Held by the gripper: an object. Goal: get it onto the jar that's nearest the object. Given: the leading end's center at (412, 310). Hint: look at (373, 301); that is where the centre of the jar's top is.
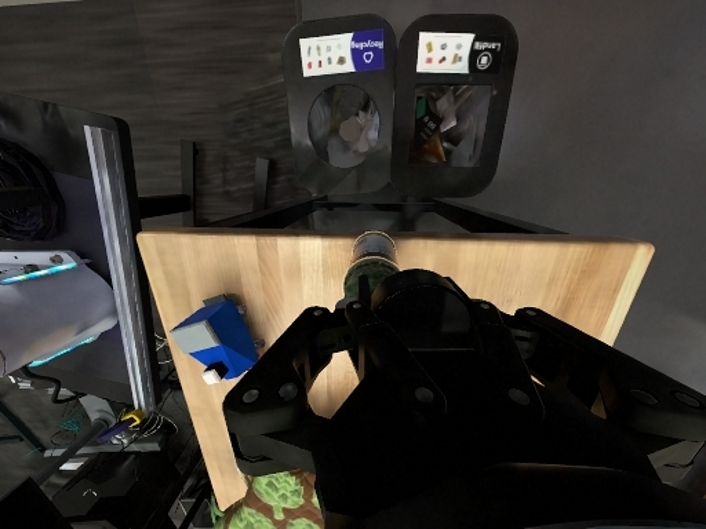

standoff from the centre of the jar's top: 26.5 mm
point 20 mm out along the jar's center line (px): (373, 317)
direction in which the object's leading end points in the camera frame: [0.03, -0.33, 0.94]
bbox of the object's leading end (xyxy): [368, 268, 457, 346]
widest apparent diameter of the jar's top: 61 px
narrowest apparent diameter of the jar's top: 53 px
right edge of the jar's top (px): (404, 297)
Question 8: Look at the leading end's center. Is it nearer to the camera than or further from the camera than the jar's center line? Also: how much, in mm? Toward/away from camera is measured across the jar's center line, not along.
nearer, 5.8 mm
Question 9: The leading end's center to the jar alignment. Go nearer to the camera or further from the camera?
further
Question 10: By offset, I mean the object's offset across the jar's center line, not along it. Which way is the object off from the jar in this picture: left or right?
right
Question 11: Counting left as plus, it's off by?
-22.7 mm
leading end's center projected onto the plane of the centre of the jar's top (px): (406, 289)
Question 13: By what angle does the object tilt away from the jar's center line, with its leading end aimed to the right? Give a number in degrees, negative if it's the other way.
-3
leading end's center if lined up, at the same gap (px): (373, 323)
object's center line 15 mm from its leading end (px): (418, 325)
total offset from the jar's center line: 23.5 mm
